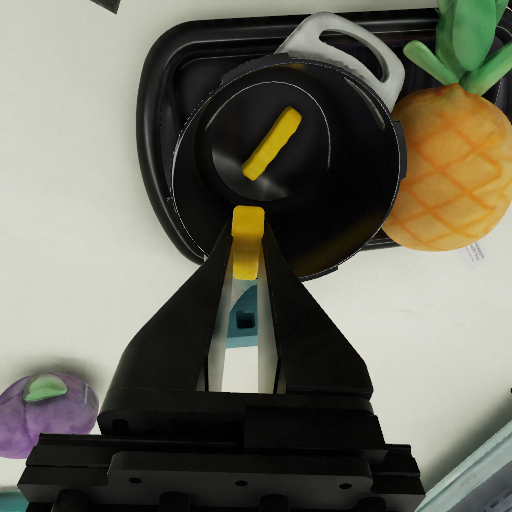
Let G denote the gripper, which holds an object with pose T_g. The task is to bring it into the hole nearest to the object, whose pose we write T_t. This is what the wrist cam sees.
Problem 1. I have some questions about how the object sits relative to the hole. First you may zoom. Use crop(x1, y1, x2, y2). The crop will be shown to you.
crop(160, 200, 330, 370)
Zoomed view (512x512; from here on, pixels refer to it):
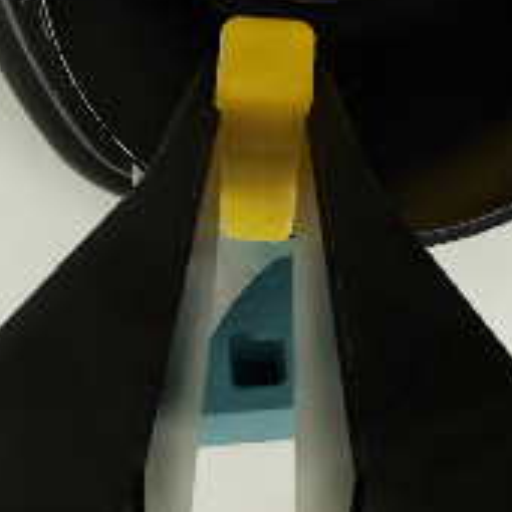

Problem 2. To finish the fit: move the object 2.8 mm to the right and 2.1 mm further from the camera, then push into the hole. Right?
No. Tilt the object's back end 3° further from the camera, pivoting on its leading end. Twist it 8° anticlockwise, as seen from its back end. Then make that move, and slide it straight in.

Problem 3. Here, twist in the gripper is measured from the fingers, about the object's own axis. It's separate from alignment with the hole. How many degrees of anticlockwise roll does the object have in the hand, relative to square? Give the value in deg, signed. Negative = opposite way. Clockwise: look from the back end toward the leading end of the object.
-1

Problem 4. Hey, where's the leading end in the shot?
(256, 211)

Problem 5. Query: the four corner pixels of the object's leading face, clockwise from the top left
(227, 178), (289, 182), (285, 245), (222, 241)

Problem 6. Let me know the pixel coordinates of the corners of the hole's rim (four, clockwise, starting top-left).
(228, 334), (282, 330), (288, 384), (232, 388)

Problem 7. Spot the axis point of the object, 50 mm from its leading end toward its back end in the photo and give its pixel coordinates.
(263, 66)

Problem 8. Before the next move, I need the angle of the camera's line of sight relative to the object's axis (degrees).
21°

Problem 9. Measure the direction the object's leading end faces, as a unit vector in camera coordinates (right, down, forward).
[-0.05, 0.40, 0.92]

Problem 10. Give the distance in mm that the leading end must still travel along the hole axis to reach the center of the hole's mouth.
Can't tell exactly from this far: probably 91 to 118 mm. A closer look would help.

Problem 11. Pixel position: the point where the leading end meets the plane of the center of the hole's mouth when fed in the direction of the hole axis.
(246, 366)

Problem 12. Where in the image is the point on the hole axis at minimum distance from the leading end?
(273, 201)
